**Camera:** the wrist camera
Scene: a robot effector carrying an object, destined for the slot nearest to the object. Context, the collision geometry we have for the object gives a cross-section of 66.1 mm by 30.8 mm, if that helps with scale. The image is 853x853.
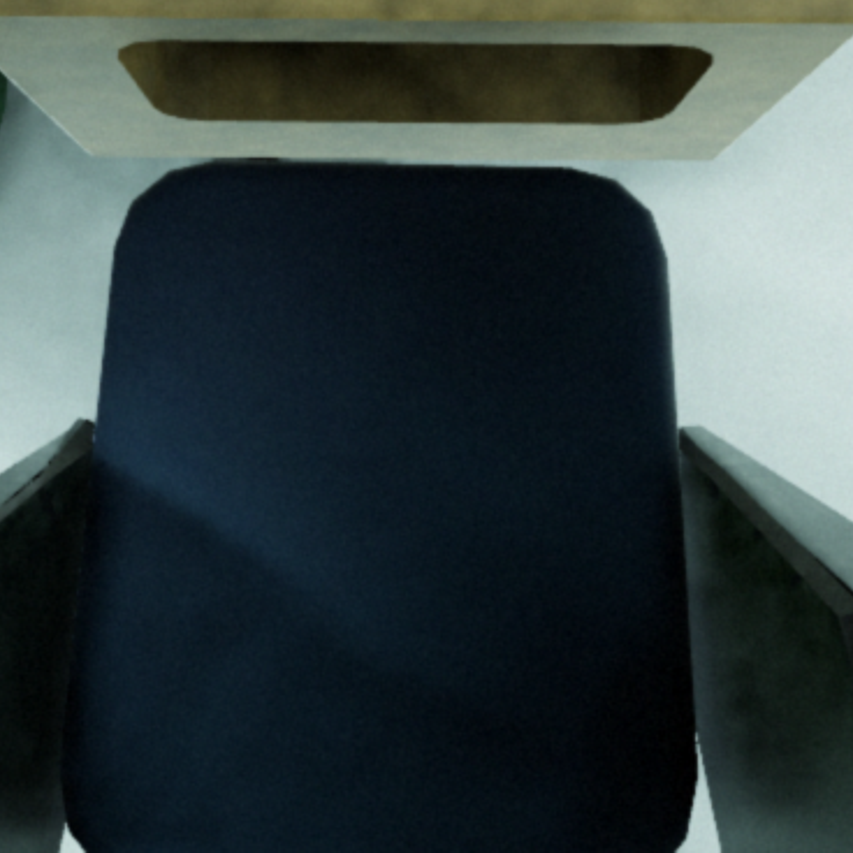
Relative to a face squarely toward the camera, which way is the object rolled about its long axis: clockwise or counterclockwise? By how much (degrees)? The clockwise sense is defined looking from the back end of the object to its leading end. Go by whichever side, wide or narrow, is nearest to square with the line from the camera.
0 degrees
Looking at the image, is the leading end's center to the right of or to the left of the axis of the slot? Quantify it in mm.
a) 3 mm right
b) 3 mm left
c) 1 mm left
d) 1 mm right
b
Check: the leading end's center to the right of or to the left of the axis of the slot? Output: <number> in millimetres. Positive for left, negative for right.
3
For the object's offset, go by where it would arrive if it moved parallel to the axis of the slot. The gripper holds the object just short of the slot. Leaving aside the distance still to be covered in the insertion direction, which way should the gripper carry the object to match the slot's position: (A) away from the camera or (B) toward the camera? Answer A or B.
B
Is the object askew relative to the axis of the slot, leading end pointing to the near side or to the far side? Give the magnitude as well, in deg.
far side, 11 degrees
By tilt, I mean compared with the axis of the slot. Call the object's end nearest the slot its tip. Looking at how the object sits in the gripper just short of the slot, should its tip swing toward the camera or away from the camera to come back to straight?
Its tip should swing 11° toward the camera.
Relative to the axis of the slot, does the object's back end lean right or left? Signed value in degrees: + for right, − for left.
-1
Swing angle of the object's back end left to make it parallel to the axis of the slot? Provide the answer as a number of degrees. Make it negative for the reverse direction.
-1
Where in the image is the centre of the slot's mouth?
(415, 87)
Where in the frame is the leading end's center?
(393, 196)
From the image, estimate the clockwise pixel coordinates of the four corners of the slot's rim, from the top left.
(103, 39), (728, 45), (661, 124), (163, 120)
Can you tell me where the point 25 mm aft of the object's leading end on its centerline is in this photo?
(389, 385)
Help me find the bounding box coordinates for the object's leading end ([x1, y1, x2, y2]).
[170, 150, 616, 236]
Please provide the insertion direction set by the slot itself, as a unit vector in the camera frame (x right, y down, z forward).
[0.00, -0.99, 0.15]
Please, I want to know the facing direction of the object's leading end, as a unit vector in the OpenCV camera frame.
[0.01, -0.94, 0.33]
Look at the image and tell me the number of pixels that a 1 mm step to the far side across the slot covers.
2.4
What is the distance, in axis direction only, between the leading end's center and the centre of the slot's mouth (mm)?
12 mm
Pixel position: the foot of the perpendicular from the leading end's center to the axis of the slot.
(414, 183)
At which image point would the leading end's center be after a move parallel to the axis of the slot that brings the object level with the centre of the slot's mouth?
(394, 105)
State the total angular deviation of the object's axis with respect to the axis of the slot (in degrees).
11 degrees
